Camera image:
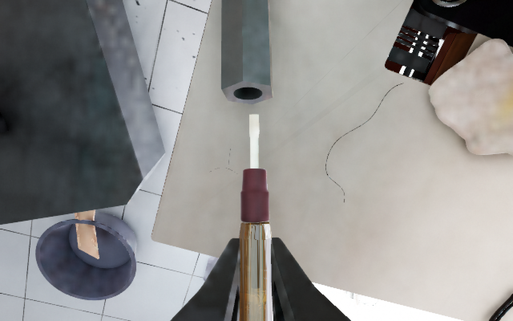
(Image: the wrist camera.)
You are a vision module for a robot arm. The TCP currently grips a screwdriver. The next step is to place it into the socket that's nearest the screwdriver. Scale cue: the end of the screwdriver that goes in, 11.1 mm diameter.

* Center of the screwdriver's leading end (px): (254, 114)
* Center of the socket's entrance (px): (248, 93)
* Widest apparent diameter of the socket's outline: 29 px
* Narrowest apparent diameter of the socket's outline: 13 px
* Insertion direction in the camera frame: [-0.02, -0.98, 0.21]
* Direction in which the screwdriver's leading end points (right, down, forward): [-0.01, -0.99, 0.13]
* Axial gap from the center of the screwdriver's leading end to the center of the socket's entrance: 10.5 mm
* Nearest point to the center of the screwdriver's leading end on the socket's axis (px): (248, 117)
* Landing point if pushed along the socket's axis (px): (253, 90)
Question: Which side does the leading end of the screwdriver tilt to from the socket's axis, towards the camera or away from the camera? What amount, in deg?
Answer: Towards, 4.6°
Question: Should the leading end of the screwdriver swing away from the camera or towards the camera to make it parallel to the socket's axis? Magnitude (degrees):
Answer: Away, 4.6°
